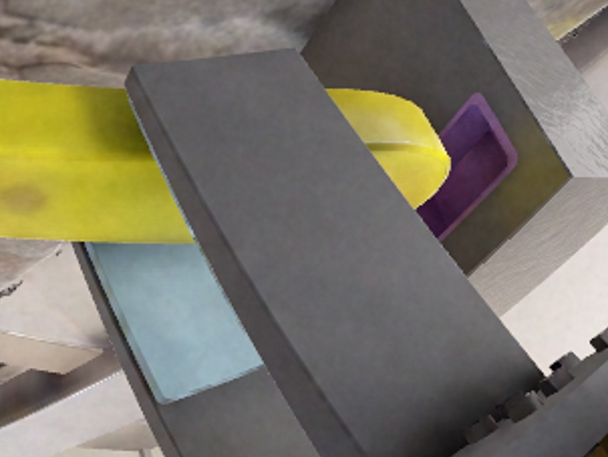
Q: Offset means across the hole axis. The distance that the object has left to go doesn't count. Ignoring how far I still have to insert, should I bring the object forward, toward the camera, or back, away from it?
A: I should bring it back.

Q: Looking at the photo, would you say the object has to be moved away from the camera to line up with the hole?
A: Yes

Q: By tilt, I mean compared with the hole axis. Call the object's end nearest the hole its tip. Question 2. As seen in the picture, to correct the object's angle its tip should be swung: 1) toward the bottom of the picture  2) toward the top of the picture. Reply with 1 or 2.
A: 1

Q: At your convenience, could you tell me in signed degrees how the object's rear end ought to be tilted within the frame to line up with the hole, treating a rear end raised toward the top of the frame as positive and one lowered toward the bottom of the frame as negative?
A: +6°

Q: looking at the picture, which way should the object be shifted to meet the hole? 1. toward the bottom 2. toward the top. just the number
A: 1

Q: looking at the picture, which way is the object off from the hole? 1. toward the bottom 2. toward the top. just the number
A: 2

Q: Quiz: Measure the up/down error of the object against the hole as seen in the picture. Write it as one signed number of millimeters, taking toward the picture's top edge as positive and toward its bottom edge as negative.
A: +2.5 mm
